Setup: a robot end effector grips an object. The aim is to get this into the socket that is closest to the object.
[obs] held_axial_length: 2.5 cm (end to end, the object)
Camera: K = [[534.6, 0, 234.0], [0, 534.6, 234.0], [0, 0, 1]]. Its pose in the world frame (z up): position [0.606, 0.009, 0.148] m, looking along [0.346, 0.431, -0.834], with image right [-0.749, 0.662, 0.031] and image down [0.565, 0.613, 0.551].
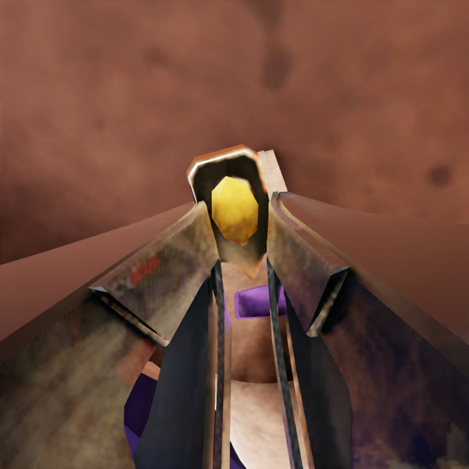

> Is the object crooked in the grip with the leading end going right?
Yes

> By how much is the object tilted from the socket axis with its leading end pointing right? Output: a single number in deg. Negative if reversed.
-4

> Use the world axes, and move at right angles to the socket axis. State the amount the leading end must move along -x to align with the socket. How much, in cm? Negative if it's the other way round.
0.36

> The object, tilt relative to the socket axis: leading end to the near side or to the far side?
Near side

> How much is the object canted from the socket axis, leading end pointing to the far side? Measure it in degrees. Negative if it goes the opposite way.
-3

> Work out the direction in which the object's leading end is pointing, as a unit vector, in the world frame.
[0.48, 0.88, 0.07]

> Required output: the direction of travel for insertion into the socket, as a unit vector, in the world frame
[0.43, 0.90, 0.00]

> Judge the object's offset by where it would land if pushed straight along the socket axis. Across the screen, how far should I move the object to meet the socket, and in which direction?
4.2 mm to the right

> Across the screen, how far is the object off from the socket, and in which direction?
4.2 mm to the left

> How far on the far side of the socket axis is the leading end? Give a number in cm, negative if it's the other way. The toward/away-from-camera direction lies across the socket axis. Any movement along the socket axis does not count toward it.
-0.18

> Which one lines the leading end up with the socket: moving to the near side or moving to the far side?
Far side
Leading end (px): (252, 278)
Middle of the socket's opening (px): (282, 297)
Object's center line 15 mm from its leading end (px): (234, 207)
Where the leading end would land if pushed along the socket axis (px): (263, 310)
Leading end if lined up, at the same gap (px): (272, 266)
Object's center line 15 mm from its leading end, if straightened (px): (229, 211)
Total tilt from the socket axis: 5 degrees
